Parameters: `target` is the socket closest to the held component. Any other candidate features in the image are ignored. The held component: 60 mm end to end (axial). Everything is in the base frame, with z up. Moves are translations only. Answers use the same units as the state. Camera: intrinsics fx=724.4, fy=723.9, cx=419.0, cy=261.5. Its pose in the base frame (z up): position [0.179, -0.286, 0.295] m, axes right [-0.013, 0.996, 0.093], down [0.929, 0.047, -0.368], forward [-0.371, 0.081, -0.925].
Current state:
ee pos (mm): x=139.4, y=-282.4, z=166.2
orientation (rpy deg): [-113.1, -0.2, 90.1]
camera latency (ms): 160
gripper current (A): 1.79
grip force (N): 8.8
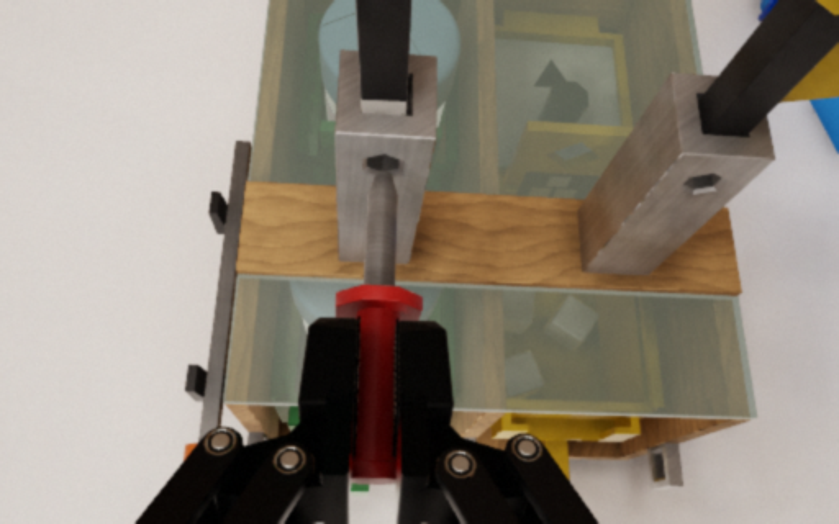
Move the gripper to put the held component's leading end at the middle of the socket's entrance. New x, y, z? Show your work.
Now at x=139.4, y=-282.4, z=166.2
Move by x=-4.5, y=0.0, z=-4.7
x: 139.4 - 4.5 = 134.9
y: -282.4 + 0.0 = -282.4
z: 166.2 - 4.7 = 161.5
Final answer: x=134.9, y=-282.4, z=161.5
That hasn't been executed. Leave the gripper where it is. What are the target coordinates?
x=139.4, y=-282.4, z=166.2
